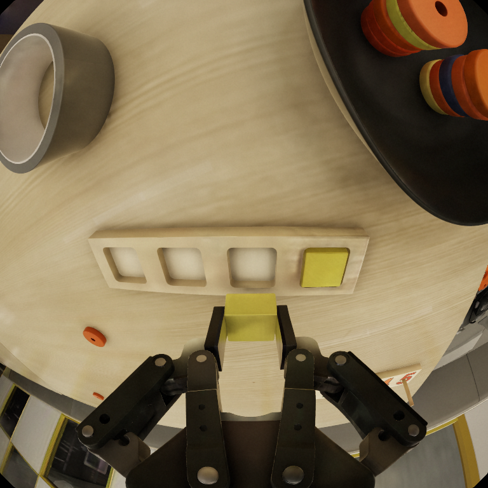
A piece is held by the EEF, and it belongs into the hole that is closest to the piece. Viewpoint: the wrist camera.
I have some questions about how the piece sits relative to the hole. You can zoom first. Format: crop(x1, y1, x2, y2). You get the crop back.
crop(190, 210, 340, 360)
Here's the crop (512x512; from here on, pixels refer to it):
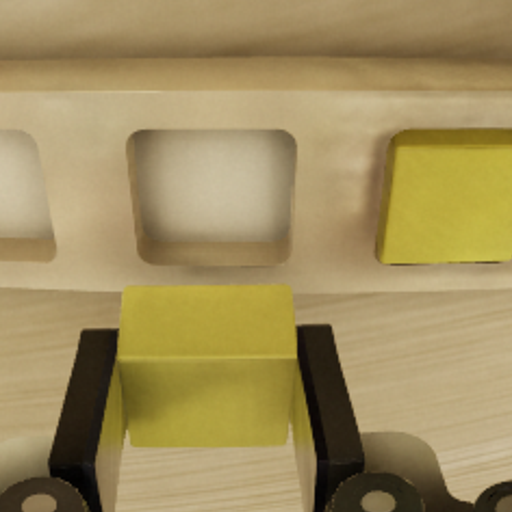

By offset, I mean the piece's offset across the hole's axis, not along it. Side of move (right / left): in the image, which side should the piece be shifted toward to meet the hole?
Left

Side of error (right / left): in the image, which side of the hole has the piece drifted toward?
Right

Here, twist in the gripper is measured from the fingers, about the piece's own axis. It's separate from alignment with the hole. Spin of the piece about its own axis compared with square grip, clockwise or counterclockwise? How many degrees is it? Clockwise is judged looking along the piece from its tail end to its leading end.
clockwise, 1°

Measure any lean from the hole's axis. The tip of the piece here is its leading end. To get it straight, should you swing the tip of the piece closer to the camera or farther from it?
farther

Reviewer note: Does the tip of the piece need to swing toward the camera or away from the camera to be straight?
The tip needs to swing 3° away from the camera.

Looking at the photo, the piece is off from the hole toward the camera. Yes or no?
No

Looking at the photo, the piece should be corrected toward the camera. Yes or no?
Yes

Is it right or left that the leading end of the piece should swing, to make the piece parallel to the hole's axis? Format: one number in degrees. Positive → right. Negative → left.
+3

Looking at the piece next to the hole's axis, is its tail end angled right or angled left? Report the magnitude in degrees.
right, 3°

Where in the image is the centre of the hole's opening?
[212, 202]

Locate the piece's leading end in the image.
[207, 334]

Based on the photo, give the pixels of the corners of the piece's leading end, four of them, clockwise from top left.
[122, 282], [291, 280], [281, 376], [134, 378]

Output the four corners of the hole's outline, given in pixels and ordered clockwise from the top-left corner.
[123, 129], [297, 128], [291, 267], [139, 266]

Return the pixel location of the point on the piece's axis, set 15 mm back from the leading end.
[208, 397]

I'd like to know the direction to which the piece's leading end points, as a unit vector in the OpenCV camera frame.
[0.01, -0.59, 0.81]

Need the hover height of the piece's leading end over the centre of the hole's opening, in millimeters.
23.2 mm

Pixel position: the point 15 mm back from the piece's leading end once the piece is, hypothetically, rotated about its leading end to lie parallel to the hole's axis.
[203, 394]

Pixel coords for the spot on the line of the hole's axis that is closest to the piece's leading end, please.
[206, 281]

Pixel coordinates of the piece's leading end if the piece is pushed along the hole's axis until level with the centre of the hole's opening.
[213, 254]
